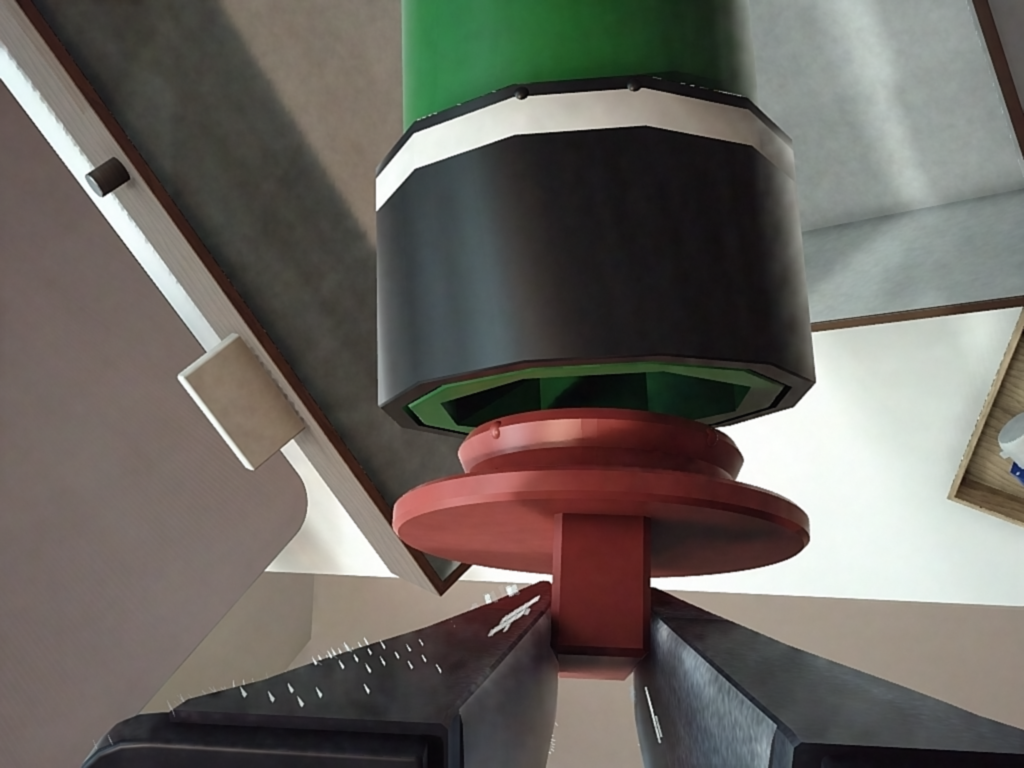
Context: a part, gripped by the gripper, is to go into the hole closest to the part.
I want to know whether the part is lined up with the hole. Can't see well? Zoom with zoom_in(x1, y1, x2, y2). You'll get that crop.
zoom_in(310, 138, 940, 768)
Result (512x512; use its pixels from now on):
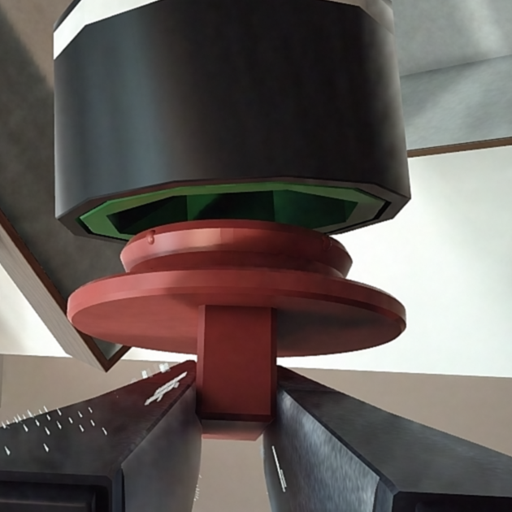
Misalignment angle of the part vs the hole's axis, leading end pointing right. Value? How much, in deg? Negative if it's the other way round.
4
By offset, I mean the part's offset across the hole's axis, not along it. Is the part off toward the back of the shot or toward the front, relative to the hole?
Toward the back
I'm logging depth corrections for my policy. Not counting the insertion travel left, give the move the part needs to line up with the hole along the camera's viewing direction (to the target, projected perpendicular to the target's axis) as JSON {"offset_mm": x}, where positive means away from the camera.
{"offset_mm": -2.5}
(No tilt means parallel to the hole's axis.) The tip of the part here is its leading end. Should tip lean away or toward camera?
toward
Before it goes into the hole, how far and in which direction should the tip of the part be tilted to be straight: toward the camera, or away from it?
7° toward the camera
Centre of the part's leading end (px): [235, 253]
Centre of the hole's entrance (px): [230, 219]
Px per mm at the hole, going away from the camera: 1.1
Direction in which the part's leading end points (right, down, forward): [0.05, -0.94, 0.33]
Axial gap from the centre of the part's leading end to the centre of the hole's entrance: 5.8 mm
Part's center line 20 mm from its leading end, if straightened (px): [241, 366]
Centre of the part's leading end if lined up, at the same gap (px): [232, 251]
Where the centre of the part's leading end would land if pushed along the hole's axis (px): [233, 221]
